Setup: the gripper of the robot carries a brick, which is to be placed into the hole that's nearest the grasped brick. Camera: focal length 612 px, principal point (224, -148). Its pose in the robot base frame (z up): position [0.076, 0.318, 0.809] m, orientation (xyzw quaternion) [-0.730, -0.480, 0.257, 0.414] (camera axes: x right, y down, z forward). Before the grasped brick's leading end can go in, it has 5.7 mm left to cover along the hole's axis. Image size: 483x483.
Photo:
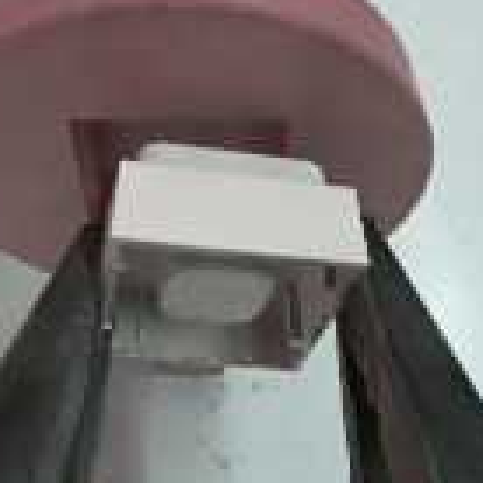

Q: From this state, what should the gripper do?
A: Turn the brick 11.9 deg anticlockwise, as seen from its back end. Shift the brick 5.5 mm to the left and 4.6 mm away from the viewer. Then slide it straight in.
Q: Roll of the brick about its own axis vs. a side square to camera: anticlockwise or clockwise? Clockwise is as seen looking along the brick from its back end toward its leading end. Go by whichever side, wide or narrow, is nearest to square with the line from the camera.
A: Clockwise
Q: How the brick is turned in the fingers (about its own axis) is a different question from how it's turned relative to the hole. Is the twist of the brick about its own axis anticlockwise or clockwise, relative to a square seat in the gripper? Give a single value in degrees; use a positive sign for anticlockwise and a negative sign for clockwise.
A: -12.0
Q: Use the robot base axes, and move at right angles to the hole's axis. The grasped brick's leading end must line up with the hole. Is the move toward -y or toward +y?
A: -y
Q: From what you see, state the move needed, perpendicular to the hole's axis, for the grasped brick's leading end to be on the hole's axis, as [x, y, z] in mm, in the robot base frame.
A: [-2.3, -5.1, -4.4]
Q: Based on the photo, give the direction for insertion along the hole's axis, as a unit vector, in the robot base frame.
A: [-0.91, 0.41, 0.00]
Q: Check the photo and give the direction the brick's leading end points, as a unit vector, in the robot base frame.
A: [-0.92, 0.40, -0.01]
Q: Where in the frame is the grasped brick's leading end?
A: (215, 203)
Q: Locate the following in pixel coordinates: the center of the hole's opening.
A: (181, 182)
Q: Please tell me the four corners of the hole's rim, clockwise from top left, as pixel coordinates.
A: (67, 118), (288, 119), (276, 235), (90, 234)
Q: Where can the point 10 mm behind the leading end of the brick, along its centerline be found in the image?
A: (215, 276)
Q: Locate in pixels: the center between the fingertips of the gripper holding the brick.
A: (216, 249)
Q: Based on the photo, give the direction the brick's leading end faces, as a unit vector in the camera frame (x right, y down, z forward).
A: [-0.01, -0.52, 0.86]
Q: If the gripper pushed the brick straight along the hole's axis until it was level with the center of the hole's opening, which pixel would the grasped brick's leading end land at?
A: (216, 166)
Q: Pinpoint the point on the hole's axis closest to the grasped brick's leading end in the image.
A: (179, 218)
